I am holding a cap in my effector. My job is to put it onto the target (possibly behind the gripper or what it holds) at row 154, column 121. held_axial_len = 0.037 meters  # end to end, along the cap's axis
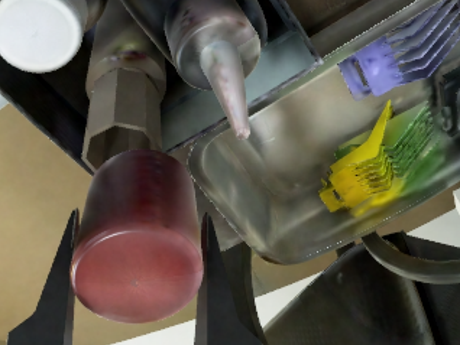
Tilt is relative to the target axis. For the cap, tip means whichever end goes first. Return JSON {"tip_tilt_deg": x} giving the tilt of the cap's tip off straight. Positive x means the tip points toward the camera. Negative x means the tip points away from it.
{"tip_tilt_deg": -13.5}

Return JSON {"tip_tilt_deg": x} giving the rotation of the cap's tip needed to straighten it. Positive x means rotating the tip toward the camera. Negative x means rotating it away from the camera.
{"tip_tilt_deg": 13.5}

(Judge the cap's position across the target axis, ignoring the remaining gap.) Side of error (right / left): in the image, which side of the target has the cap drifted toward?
Right

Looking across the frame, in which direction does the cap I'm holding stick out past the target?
To the right.

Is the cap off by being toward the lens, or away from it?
Toward the lens, 2.0 mm.
